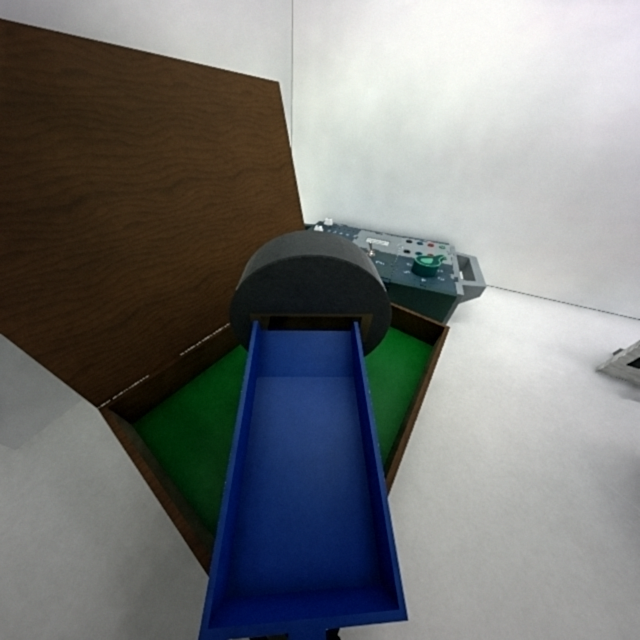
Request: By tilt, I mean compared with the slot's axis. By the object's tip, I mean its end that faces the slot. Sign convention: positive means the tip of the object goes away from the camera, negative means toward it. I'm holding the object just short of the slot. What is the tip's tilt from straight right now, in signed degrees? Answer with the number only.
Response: -12
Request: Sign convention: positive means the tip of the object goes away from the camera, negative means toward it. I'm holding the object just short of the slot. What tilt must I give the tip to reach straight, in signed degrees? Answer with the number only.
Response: 12
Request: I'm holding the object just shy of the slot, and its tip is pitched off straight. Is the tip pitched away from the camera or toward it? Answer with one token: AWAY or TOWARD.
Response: TOWARD
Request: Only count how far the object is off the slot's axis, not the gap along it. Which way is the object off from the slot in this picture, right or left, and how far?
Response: Left, 4.6 mm
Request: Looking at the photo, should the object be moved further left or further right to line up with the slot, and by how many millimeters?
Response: Further right, 4.6 mm
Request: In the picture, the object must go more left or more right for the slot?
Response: More right
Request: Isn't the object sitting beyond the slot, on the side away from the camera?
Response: No
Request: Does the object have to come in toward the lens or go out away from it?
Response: out
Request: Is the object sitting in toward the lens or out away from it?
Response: in
